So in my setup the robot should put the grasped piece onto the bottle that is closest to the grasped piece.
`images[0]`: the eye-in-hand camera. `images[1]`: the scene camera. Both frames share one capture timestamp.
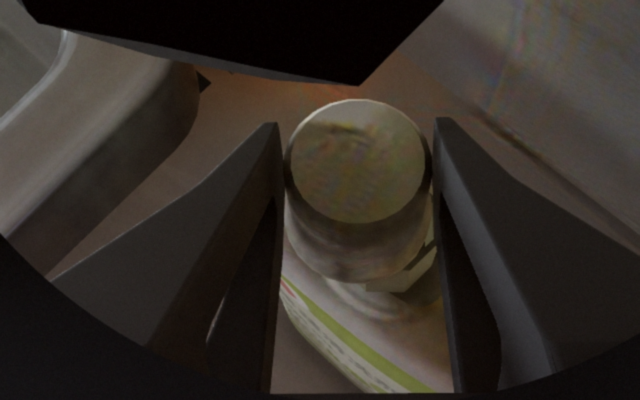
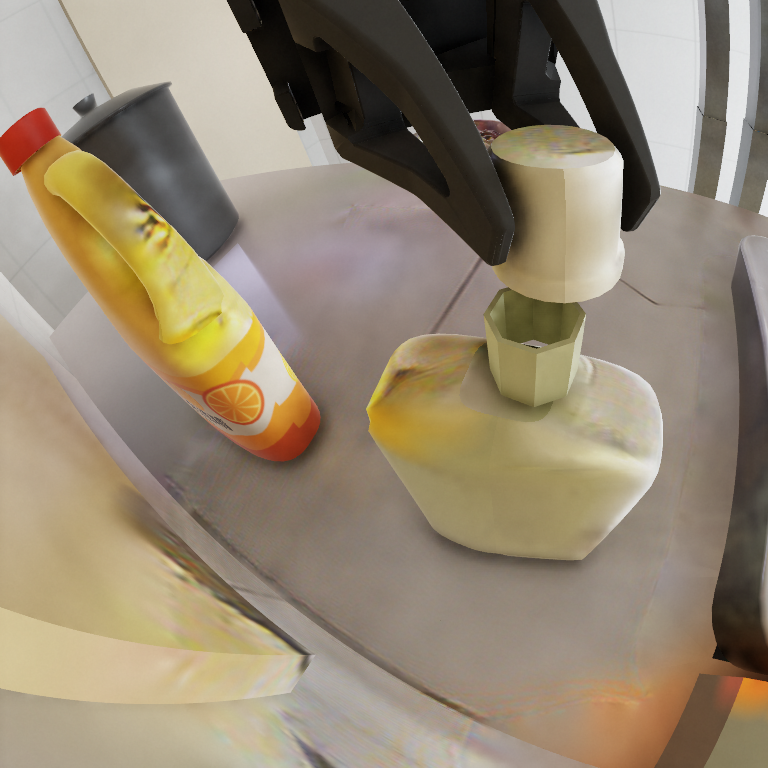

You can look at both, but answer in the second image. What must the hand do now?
Move the grasped piece 5 mm left and 6 mm towards the camera. Then guide it straight on.
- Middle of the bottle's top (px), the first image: (388, 220)
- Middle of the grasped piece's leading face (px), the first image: (356, 212)
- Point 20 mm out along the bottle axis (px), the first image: (392, 187)
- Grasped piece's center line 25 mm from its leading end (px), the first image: (357, 163)
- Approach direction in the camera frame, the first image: [0.05, 0.34, 0.94]
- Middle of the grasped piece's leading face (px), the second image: (556, 256)
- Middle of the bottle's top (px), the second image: (534, 313)
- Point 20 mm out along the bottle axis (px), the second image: (533, 242)
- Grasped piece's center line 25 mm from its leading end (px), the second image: (553, 150)
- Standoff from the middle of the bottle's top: 13 mm
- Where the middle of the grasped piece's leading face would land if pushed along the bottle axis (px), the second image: (555, 298)
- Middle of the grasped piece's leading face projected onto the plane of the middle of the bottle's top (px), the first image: (356, 231)
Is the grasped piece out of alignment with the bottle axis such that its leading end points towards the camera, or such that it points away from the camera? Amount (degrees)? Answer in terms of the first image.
Towards, 1 degree
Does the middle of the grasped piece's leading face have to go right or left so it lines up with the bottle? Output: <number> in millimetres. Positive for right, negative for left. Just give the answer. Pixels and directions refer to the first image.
7
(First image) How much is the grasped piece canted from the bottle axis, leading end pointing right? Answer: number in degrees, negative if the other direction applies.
-1
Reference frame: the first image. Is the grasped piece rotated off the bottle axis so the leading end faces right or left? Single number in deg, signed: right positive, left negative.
-1
